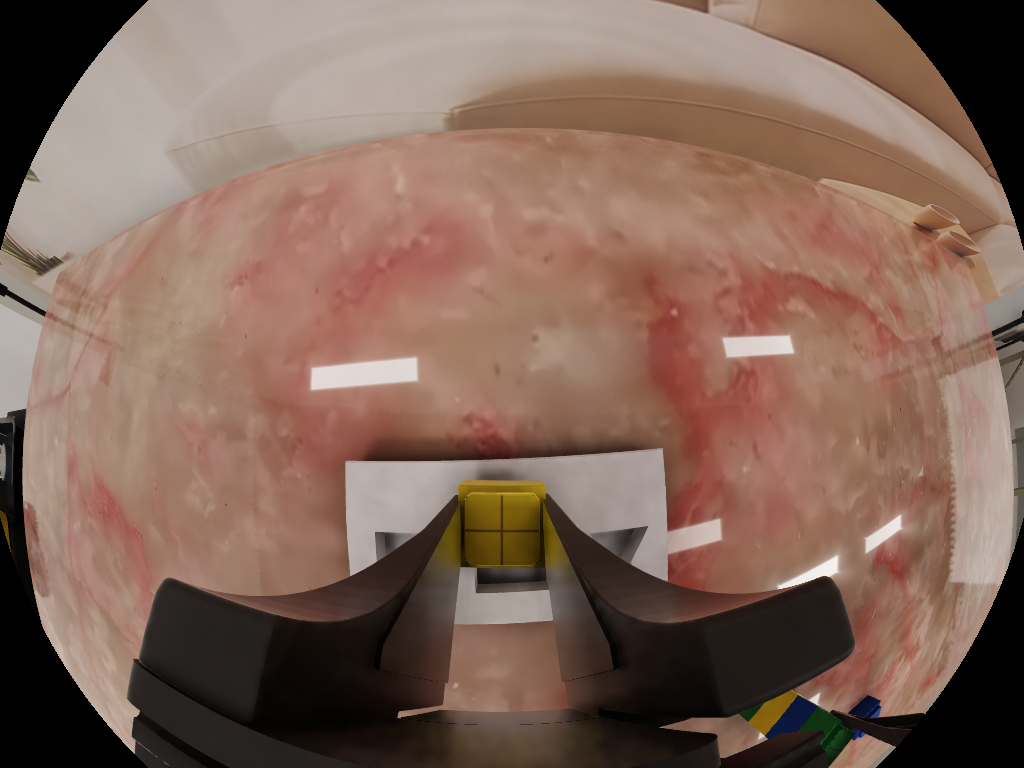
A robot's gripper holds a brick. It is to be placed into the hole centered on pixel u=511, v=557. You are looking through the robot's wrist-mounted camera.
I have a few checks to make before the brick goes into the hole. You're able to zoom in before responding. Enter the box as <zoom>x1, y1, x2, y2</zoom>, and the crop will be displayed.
<zoom>370, 420, 610, 660</zoom>
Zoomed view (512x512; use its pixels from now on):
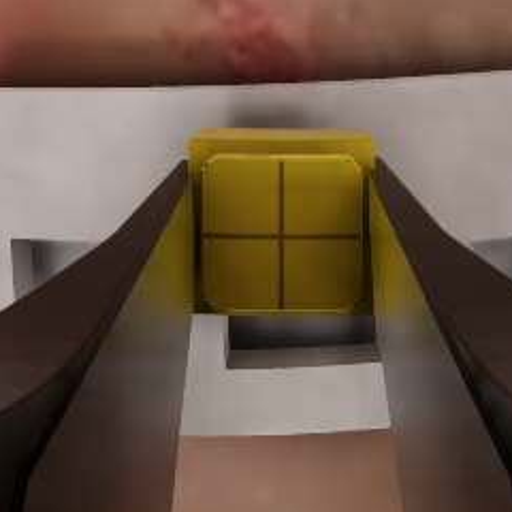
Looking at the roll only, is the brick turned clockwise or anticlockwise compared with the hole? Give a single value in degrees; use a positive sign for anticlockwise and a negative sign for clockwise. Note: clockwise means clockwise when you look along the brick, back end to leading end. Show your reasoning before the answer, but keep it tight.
Across its leading end, its midline runs from (201, 207) to (364, 208)
Matched to the hole, that would run from (201, 211) to (364, 205)
So it's rolled about 3° clockwise
So: -3
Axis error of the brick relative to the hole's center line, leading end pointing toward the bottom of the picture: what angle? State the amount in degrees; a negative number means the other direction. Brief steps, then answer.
Leading end at (282, 209)
20 mm back along its center line: (281, 231)
If it were straight, that would be at (283, 223)
The difference has a component of 8.0 px toward the bottom of the picture
At about 5.72 px/mm, that's 8.0 / 5.72 = 1.4 mm
Its back end leans asin(1.4 / 20) = 4° that way, so its leading end points toward the top of the picture
So: -4
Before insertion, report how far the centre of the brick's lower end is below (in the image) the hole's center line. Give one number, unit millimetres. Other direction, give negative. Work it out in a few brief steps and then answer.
Leading end at (282, 209), hole at (301, 293)
Gap along the axis ≈ 8.7 mm
Pushed straight in, it lands at (282, 203)
Its miss has a component of 89.7 px toward the top of the picture
Scale that way ≈ 4.66 px/mm
Offset = 89.7 / 4.66 = 19.2 mm
So: -19.2
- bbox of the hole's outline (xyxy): [217, 211, 385, 369]
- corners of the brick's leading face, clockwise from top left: (200, 127), (365, 128), (363, 285), (201, 284)
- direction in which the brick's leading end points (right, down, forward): [-0.02, 0.17, 0.99]
